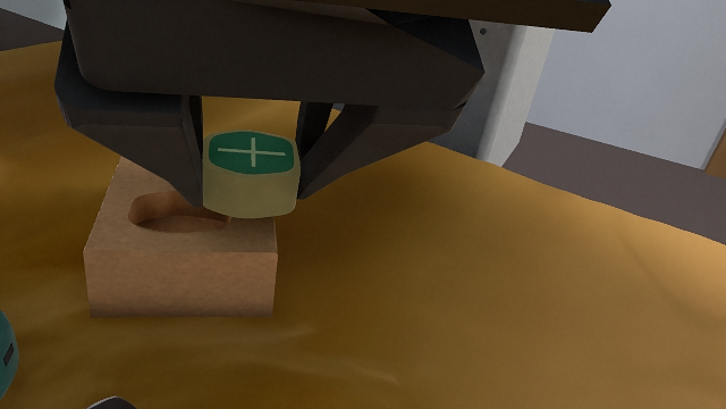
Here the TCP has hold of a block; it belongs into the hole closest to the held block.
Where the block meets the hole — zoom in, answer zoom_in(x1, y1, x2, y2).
zoom_in(0, 0, 390, 390)
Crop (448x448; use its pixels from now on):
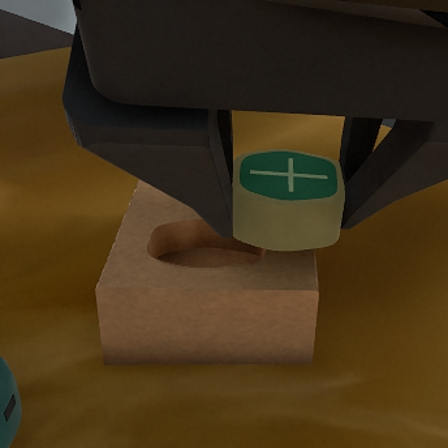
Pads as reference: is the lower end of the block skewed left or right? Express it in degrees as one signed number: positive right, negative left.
-1
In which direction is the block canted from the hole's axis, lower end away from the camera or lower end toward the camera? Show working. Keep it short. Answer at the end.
If it were straight, the block would be seen about 60° from end-on
It's seen about 48° from end-on
Its top leans 60 - 48 = 12° toward the camera, so its lower end points away from the camera
So: away
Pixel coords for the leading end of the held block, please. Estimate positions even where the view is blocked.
(285, 220)
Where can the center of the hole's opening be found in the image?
(208, 242)
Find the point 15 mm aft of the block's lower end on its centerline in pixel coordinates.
(289, 178)
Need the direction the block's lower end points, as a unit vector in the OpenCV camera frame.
[-0.20, 0.73, 0.65]
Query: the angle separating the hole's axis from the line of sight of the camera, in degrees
58 degrees
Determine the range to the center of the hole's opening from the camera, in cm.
18.8 cm
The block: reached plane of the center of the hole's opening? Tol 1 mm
no
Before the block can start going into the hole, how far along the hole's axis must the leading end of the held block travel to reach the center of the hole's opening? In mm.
7.5 mm
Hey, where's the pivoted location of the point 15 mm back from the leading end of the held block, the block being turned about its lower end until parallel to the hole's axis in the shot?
(288, 172)
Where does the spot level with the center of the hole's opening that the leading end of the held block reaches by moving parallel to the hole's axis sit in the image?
(283, 243)
